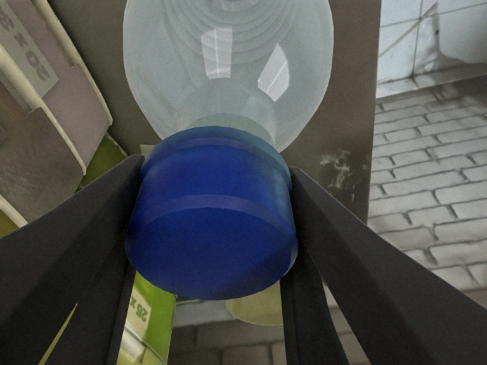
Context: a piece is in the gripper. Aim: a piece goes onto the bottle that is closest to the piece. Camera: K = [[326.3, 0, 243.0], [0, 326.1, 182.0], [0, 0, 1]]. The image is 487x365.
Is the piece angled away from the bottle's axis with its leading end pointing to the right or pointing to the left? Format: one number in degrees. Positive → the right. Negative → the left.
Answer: 0

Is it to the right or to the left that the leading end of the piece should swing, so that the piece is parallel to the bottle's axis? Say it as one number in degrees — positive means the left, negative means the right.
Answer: 0

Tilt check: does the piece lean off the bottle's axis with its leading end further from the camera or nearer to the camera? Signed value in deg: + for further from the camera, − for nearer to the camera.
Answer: -1

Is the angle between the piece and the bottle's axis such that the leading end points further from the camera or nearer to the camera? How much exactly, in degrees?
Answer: nearer, 1 degree

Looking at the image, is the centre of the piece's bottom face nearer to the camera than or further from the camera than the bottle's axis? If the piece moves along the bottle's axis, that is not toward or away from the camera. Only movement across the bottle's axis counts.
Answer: further

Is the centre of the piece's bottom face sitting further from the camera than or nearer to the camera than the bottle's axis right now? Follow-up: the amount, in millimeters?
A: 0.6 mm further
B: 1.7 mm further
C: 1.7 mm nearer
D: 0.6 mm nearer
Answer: B
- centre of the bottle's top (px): [226, 157]
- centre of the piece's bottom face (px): [216, 189]
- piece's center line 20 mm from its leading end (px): [212, 261]
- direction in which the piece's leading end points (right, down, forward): [-0.02, -0.68, 0.74]
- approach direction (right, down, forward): [-0.02, -0.67, 0.74]
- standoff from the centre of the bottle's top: 10.3 mm
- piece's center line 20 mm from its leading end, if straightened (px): [212, 260]
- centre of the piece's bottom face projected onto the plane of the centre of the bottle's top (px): [218, 162]
